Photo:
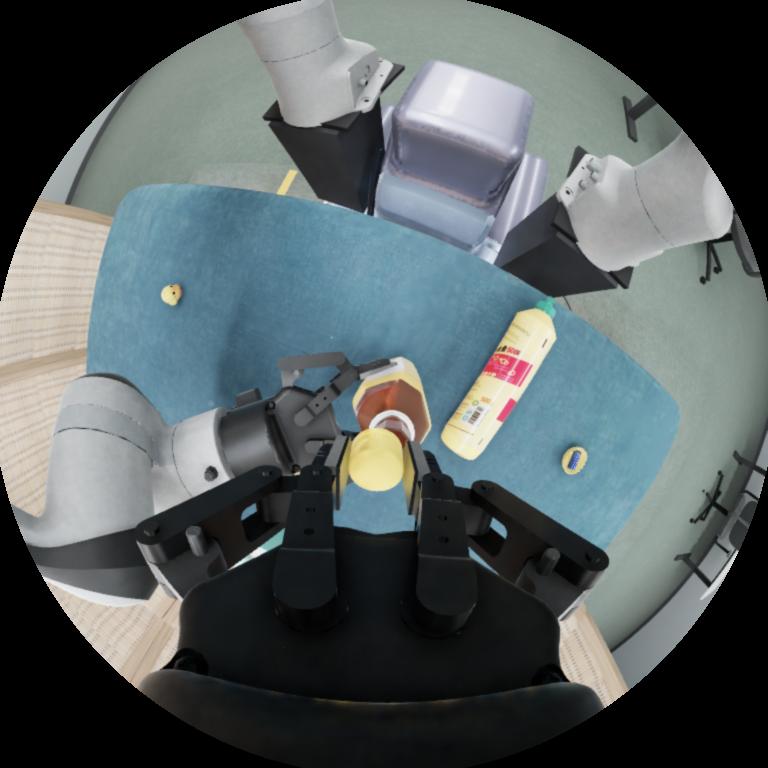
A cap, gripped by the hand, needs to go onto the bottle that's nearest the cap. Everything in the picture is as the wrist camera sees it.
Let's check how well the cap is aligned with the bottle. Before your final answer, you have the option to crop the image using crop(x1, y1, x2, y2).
crop(320, 400, 420, 500)
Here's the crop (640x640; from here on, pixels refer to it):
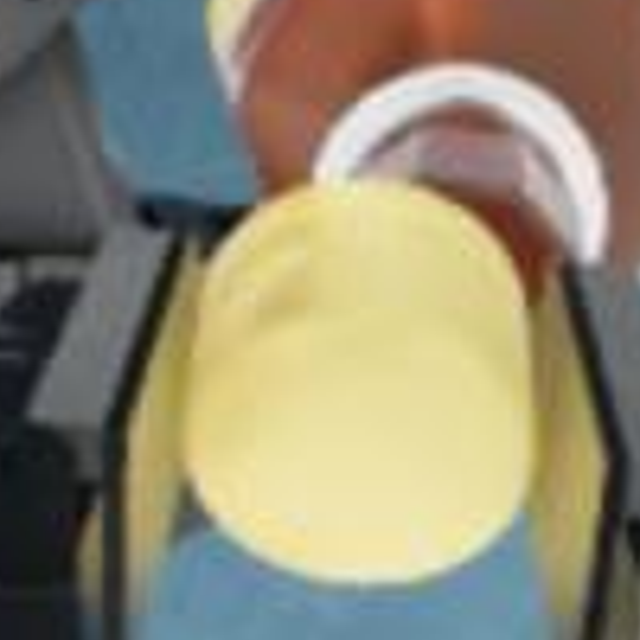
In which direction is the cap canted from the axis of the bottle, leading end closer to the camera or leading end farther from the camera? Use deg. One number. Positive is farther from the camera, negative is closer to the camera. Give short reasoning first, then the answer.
Leading end at [369, 318]
10 mm back along its center line: [367, 388]
If it were straight, that would be at [360, 369]
The difference has a component of 19.0 px farther from the camera
At about 10.51 px/mm, that's 19.0 / 10.51 = 1.8 mm
Its rear end leans asin(1.8 / 10) = 10° that way, so its leading end points closer to the camera
So: -10
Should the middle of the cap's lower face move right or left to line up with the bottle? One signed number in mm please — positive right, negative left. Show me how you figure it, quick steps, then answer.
Leading end at [369, 318], bottle at [452, 299]
Gap along the axis ≈ 3.9 mm
Pushed straight on, it lands at [372, 300]
Its miss has a component of 79.4 px left
Scale that way ≈ 11.09 px/mm
Offset = 79.4 / 11.09 = 7.2 mm
So: 7.2
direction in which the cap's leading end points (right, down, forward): [0.00, -0.38, 0.92]
